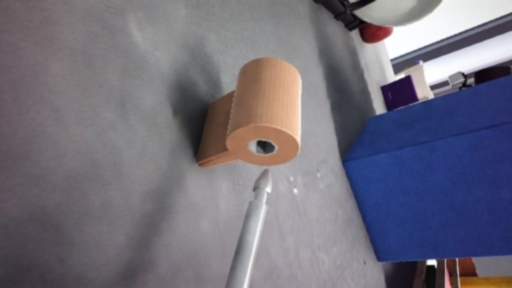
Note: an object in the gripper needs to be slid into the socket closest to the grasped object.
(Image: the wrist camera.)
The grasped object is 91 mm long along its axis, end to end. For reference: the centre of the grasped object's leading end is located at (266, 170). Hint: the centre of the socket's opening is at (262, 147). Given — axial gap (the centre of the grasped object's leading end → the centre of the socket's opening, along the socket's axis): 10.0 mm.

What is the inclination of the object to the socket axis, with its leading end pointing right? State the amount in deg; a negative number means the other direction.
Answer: 8
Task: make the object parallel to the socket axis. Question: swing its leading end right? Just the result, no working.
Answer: No
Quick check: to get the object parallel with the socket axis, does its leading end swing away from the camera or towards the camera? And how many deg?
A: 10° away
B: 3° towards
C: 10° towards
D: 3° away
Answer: C
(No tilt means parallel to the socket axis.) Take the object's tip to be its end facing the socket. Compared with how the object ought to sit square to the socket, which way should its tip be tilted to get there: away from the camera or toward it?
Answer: Toward it
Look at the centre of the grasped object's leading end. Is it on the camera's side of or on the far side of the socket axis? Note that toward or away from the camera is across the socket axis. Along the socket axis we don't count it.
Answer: Far side
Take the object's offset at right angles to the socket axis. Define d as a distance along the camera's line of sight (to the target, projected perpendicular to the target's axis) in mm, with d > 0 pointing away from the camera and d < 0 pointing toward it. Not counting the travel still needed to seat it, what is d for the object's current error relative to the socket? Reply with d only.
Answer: 1.7
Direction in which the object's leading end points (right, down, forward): [0.22, -0.70, 0.68]
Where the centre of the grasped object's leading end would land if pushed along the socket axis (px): (268, 150)
